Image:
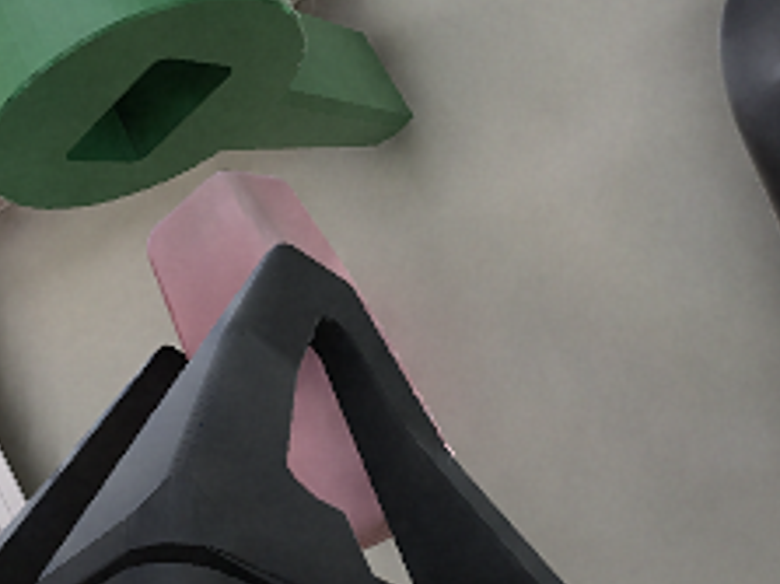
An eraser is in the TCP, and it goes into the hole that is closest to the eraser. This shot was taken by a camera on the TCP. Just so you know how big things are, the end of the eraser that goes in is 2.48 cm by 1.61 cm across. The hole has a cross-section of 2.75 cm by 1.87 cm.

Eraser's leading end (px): (209, 202)
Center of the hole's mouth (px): (148, 113)
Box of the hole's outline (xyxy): [59, 56, 238, 163]
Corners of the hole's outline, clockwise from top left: (159, 56), (238, 67), (140, 163), (59, 160)
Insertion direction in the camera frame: [-0.46, -0.81, 0.35]
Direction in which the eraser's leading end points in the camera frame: [-0.46, -0.78, 0.42]
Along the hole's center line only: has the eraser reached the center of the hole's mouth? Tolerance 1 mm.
No
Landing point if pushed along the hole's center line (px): (168, 120)
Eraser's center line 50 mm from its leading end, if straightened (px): (352, 478)
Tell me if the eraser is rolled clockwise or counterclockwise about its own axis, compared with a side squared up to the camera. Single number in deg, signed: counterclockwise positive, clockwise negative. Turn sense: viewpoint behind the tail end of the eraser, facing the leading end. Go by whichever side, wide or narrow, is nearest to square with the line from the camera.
33.0
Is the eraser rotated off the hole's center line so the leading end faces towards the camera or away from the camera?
Away
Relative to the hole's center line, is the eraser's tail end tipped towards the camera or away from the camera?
Towards
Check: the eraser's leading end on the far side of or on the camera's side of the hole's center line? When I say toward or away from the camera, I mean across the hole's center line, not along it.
Far side
